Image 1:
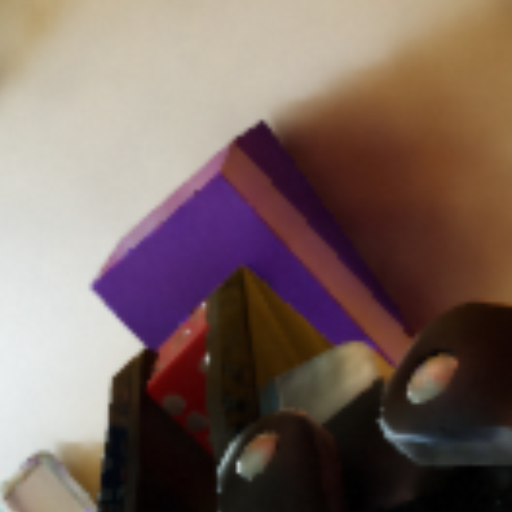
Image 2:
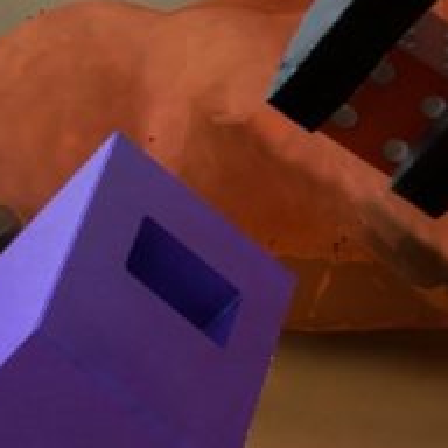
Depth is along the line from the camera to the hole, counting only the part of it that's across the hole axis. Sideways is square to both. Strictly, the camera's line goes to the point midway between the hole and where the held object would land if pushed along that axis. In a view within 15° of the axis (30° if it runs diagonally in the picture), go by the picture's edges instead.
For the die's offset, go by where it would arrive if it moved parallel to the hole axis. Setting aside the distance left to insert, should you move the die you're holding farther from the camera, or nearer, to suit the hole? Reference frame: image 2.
Nearer
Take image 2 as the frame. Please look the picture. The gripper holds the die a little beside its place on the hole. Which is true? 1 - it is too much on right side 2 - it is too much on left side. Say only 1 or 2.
1
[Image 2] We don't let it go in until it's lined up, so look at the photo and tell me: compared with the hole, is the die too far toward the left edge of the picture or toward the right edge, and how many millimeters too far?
Toward the right edge, 2 mm
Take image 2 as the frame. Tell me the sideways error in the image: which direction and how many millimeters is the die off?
Right, 2 mm
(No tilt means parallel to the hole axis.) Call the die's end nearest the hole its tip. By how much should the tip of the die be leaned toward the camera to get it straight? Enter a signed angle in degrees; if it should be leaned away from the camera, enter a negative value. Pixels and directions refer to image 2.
2°
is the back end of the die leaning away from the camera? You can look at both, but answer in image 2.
no
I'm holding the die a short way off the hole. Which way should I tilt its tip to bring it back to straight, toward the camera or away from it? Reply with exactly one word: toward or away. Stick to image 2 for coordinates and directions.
toward
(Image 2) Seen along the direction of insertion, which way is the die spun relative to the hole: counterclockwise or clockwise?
It's spun counterclockwise.
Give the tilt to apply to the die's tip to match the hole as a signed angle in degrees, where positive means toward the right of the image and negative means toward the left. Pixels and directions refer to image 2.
-3°
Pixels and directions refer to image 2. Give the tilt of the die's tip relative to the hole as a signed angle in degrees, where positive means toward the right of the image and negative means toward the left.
+3°
